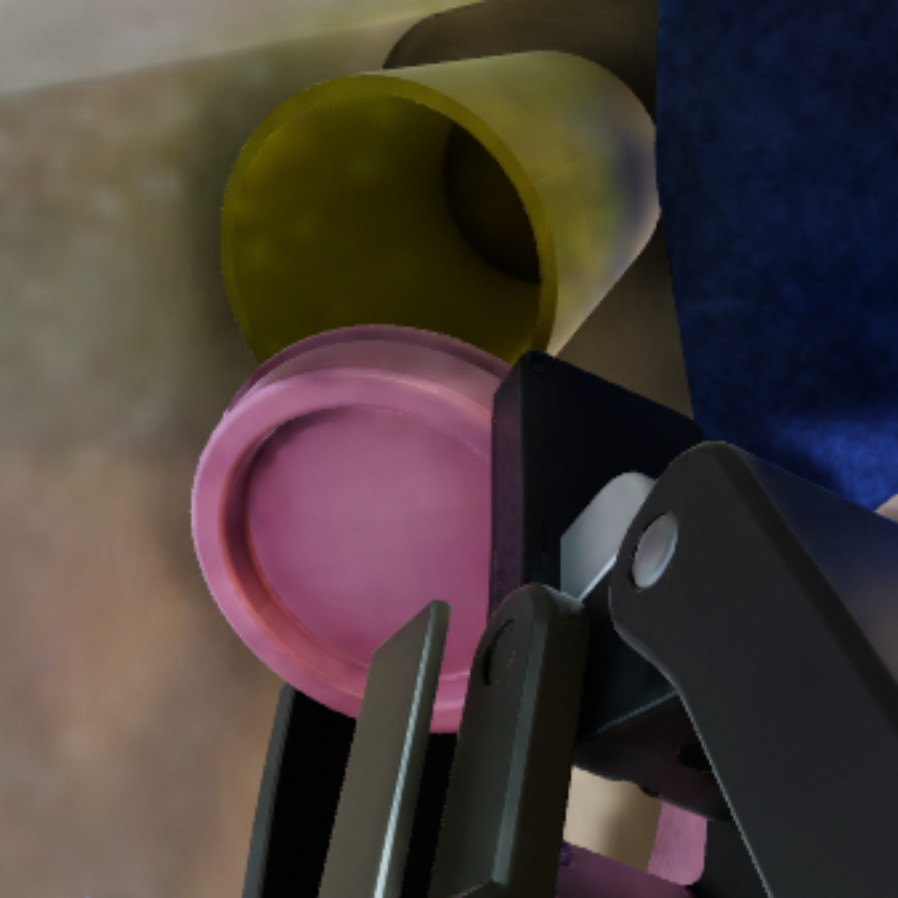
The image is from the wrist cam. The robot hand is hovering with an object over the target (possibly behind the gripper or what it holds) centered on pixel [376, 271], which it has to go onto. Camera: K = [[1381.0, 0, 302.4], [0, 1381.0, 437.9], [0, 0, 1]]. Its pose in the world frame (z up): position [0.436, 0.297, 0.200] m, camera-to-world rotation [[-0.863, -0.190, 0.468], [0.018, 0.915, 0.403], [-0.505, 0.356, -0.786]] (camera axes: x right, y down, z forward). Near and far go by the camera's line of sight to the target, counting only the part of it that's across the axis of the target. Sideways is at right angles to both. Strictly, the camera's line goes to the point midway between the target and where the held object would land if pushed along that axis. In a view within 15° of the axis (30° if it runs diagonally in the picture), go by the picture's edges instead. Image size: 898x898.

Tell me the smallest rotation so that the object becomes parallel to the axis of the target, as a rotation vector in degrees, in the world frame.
[5, 8, 0]
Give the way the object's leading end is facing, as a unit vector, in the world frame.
[0.14, -0.09, -0.99]
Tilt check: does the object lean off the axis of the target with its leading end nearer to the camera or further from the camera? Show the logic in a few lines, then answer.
Leading end at (407, 521)
10 mm back along its center line: (378, 567)
If it were straight, that would be at (366, 557)
The difference has a component of 3.1 px nearer to the camera
At about 7.11 px/mm, that's 3.1 / 7.11 = 0.4 mm
Its tail end leans asin(0.4 / 10) = 2° that way, so its leading end points further from the camera
Answer: Further
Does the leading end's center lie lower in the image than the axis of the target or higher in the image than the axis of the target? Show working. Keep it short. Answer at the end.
Leading end at (407, 521), target at (376, 271)
Gap along the axis ≈ 11.5 mm
Pushed straight on, it lands at (449, 483)
Its miss has a component of 213.9 px toward the bottom of the picture
Scale that way ≈ 8.33 px/mm
Offset = 213.9 / 8.33 = 25.7 mm
Answer: Lower
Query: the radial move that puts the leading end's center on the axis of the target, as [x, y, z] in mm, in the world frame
[10.1, -25.5, 0.0]
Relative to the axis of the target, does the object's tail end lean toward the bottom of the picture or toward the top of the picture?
Down
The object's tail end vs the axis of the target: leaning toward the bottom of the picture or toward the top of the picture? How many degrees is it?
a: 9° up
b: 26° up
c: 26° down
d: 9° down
d
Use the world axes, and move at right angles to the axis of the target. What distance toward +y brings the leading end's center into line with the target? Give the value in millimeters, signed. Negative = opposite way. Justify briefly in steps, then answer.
Move toward the bottom of the picture ≈ -25.7 mm, along [-0.67, 0.74, 0.00]
Move further from the camera ≈ -9.5 mm, along [0.74, 0.67, 0.00]
y: -25.7 × 0.74 + -9.5 × 0.67 = -25.4 mm
Answer: -25.4
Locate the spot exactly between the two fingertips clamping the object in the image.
(471, 550)
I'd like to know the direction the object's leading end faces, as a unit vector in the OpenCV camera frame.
[0.37, -0.46, 0.80]
